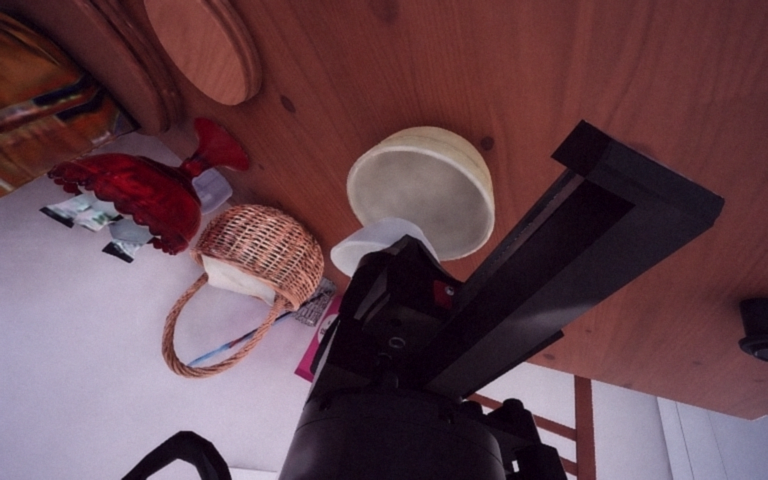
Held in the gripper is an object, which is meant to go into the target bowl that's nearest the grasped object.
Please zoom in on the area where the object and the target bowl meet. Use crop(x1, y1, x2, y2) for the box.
crop(280, 80, 550, 350)
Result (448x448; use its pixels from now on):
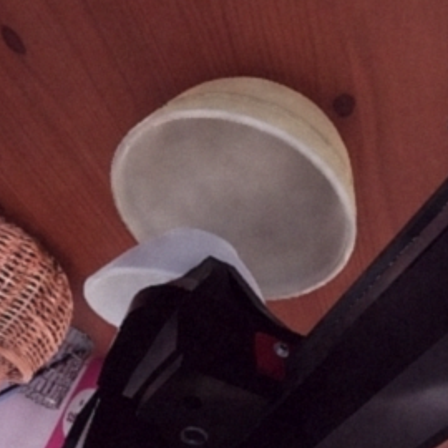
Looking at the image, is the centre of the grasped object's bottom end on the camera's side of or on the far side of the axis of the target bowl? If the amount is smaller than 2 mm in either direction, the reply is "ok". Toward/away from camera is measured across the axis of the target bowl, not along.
Far side
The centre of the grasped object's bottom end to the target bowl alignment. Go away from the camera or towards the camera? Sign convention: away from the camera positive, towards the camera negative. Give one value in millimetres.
-15.7
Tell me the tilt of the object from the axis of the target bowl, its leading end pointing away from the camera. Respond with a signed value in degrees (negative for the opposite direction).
-4
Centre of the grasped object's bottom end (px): (198, 252)
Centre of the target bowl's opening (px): (220, 224)
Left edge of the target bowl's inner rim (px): (116, 175)
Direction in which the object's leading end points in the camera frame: [0.28, -0.84, 0.47]
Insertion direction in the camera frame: [0.39, -0.75, 0.54]
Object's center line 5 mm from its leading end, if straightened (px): (194, 260)
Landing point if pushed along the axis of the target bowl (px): (204, 239)
